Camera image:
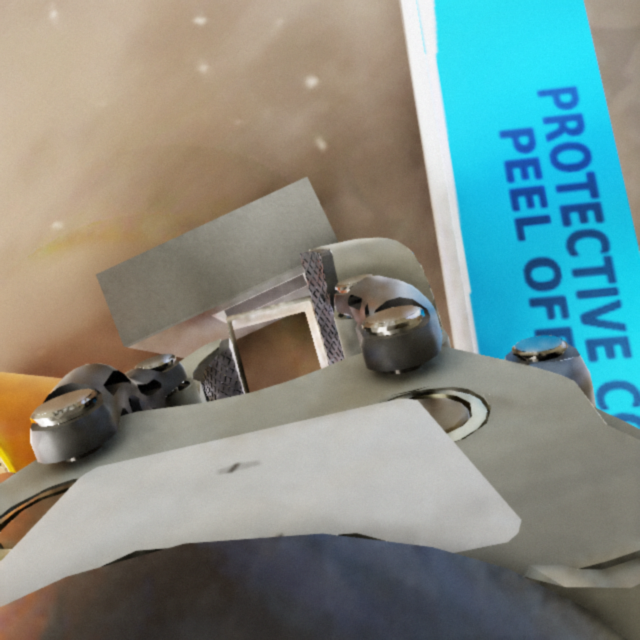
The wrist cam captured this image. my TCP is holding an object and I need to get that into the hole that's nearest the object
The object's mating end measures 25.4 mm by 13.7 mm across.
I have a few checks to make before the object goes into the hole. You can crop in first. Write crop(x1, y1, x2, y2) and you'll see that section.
crop(160, 240, 320, 400)
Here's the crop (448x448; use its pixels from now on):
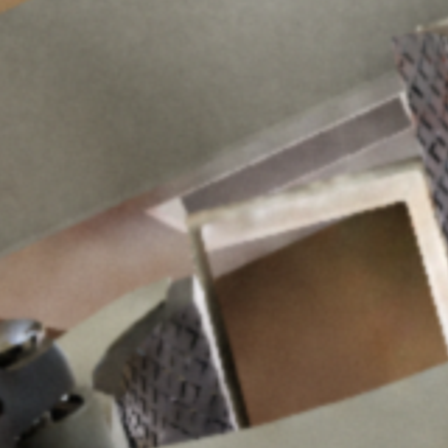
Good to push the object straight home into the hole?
No. Swing the object's tail end 8° right, pivoting on its leading end. Roll it 12° counterclockwise, as seen from its tail end. Then push it straight in.
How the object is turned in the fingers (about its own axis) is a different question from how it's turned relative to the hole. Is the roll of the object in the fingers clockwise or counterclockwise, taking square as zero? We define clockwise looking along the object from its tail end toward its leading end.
clockwise
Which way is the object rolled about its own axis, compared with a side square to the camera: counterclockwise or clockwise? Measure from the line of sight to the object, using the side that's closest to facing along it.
clockwise
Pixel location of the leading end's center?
(305, 198)
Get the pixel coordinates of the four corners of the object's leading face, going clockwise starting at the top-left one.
(183, 215), (429, 152), (414, 184), (189, 242)
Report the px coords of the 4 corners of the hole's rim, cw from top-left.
(156, 207), (399, 95), (413, 126), (192, 228)
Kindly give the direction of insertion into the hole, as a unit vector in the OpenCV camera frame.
[-0.41, -0.90, 0.15]
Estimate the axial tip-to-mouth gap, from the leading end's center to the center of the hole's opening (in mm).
4 mm
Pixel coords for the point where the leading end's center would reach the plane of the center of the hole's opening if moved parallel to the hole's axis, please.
(290, 164)
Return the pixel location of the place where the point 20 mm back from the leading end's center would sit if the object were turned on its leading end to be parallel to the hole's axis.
(384, 375)
